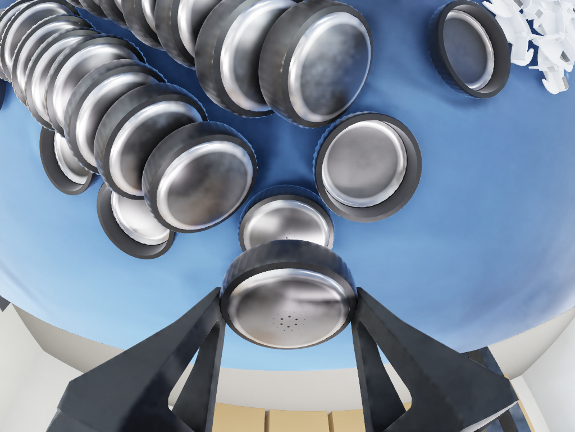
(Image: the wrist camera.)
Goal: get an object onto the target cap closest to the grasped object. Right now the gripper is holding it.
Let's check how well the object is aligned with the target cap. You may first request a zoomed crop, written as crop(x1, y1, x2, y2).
crop(220, 180, 410, 370)
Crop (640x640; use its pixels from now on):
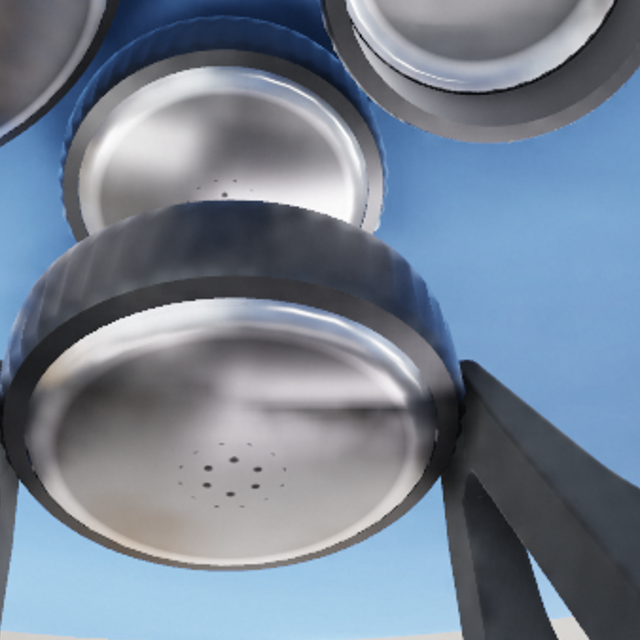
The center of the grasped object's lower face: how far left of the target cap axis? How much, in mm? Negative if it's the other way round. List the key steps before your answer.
Leading end at [229, 379], target cap at [223, 211]
Gap along the axis ≈ 37.5 mm
Pushed straight on, it lands at [225, 220]
Its miss has a component of 2.1 px right
Scale that way ≈ 6.05 px/mm
Offset = 2.1 / 6.05 = 0.3 mm
Answer: -0.3
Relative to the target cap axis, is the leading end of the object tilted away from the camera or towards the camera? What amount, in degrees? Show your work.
If it were straight, the object would be seen about 44° from end-on
It's seen about 45° from end-on
Its back end leans 45 - 44 = 1° away from the camera, so its leading end points towards the camera
Answer: towards, 1°
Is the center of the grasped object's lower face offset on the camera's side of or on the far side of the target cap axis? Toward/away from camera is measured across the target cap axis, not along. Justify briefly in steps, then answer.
Leading end at [229, 379], target cap at [223, 211]
Gap along the axis ≈ 37.5 mm
Pushed straight on, it lands at [225, 220]
Its miss has a component of 9.3 px away from the camera
Scale that way ≈ 5.05 px/mm
Offset = 9.3 / 5.05 = 1.8 mm
Answer: far side
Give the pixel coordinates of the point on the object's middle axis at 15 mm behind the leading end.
[232, 468]
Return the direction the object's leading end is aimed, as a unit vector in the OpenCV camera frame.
[-0.01, -0.46, 0.89]
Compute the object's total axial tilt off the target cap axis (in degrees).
1°
